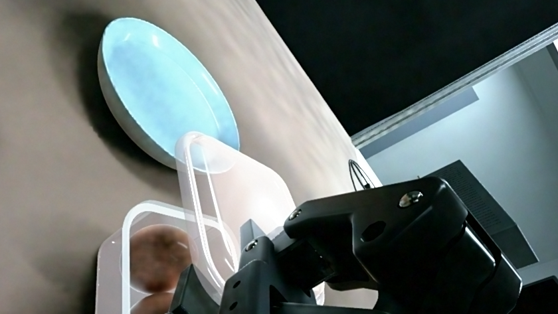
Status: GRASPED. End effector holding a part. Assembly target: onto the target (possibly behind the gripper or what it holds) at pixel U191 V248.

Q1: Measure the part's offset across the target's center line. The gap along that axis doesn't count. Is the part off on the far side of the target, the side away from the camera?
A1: Yes

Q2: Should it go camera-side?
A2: Yes.

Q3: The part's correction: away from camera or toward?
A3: Toward the camera.

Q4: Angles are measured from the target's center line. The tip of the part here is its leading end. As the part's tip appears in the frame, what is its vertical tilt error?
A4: Tip tilted down
